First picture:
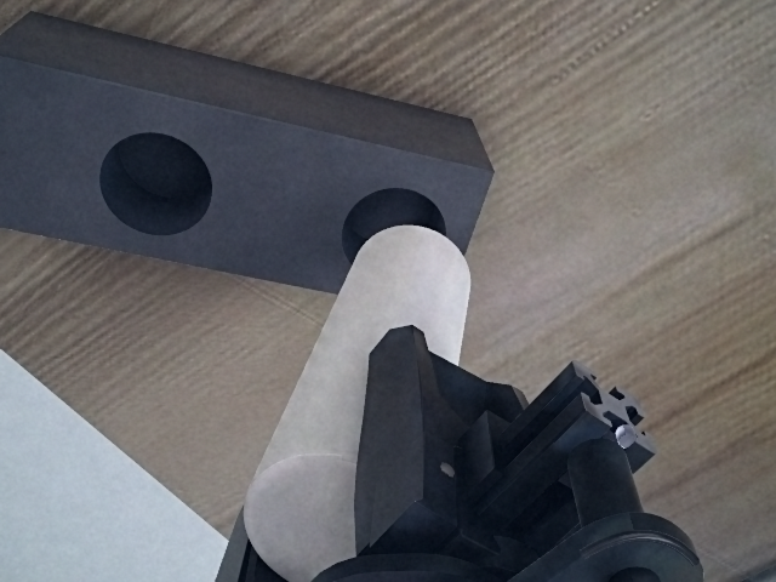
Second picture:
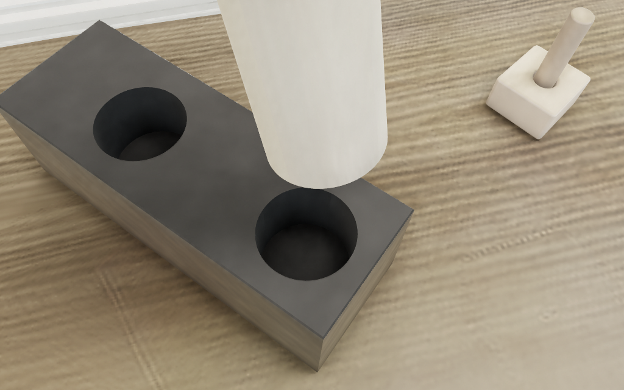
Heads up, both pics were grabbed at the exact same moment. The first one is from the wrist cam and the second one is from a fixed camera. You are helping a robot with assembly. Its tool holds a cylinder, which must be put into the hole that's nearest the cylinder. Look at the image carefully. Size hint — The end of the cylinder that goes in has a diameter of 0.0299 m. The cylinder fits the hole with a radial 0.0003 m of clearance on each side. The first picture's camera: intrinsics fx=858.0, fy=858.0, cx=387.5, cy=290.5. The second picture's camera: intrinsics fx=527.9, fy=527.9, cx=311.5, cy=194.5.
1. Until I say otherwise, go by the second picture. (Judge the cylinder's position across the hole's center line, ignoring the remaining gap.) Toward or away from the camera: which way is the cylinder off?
Away from the camera

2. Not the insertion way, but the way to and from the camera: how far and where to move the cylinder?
6.5 mm closer to the camera

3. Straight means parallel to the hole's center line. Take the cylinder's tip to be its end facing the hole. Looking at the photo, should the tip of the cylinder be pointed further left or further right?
It should be pointed further left.

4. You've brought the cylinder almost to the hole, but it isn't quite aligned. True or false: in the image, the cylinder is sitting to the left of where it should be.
False

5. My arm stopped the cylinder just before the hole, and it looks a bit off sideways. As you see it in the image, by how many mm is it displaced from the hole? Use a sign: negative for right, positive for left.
-3.6 mm

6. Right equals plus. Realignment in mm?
-3.6 mm

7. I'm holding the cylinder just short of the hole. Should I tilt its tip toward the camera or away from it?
Away from the camera.

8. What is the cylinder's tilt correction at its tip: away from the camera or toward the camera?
The tip needs 7.3° away from the camera.

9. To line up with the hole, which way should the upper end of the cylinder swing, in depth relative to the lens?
Toward the lens
